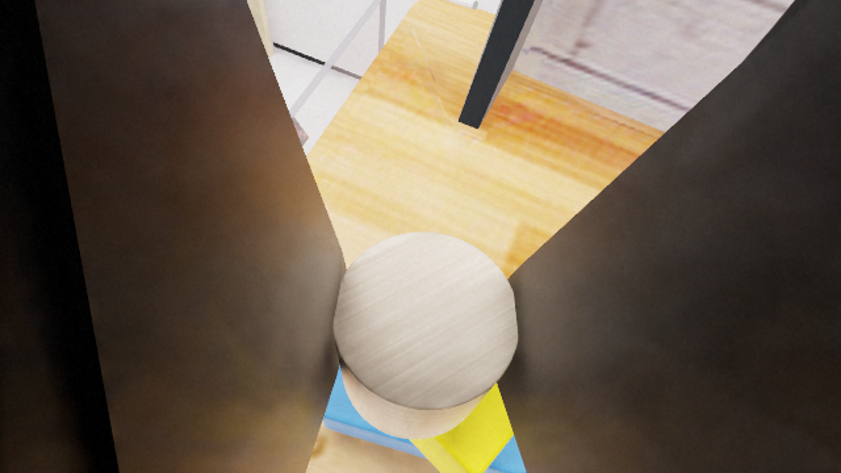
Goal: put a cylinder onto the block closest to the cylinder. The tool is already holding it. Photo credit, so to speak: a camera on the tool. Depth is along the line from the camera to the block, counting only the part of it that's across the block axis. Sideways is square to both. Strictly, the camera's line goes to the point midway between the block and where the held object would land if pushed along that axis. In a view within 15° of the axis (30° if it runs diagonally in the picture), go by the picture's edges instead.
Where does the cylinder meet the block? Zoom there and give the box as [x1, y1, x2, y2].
[130, 13, 590, 473]
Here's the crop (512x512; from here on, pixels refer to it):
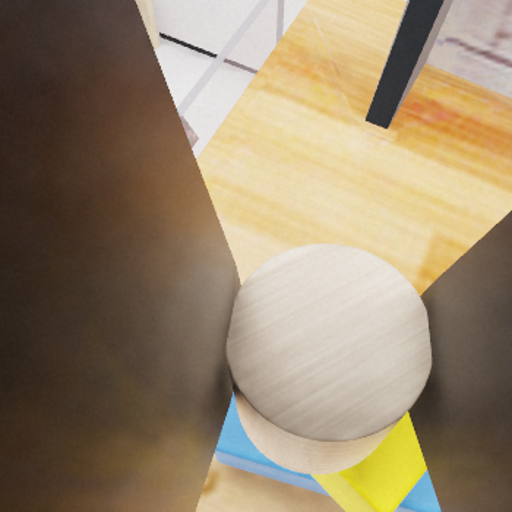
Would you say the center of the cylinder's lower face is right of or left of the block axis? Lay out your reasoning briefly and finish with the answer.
Leading end at (316, 389), block at (375, 397)
Gap along the axis ≈ 5.9 mm
Pushed straight on, it lands at (313, 396)
Its miss has a component of 53.5 px left
Scale that way ≈ 5.03 px/mm
Offset = 53.5 / 5.03 = 10.6 mm
=> left
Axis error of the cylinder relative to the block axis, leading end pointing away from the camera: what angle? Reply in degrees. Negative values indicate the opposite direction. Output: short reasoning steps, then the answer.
Leading end at (316, 389)
20 mm back along its center line: (325, 353)
If it were straight, that would be at (328, 357)
The difference has a component of 1.7 px farther from the camera
At about 6.02 px/mm, that's 1.7 / 6.02 = 0.3 mm
Its rear end leans asin(0.3 / 20) = 1° that way, so its leading end points closer to the camera
=> -1
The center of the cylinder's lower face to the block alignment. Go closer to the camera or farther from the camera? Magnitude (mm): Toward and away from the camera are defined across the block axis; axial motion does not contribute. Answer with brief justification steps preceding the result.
Leading end at (316, 389), block at (375, 397)
Gap along the axis ≈ 5.9 mm
Pushed straight on, it lands at (313, 396)
Its miss has a component of 32.2 px closer to the camera
Scale that way ≈ 4.87 px/mm
Offset = 32.2 / 4.87 = 6.6 mm
=> 6.6 mm farther
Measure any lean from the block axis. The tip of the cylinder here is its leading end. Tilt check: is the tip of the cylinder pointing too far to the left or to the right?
right
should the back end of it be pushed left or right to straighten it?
right
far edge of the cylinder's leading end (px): (354, 326)
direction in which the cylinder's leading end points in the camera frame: [-0.08, 0.51, 0.86]
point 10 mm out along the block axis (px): (385, 384)
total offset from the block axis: 12.5 mm
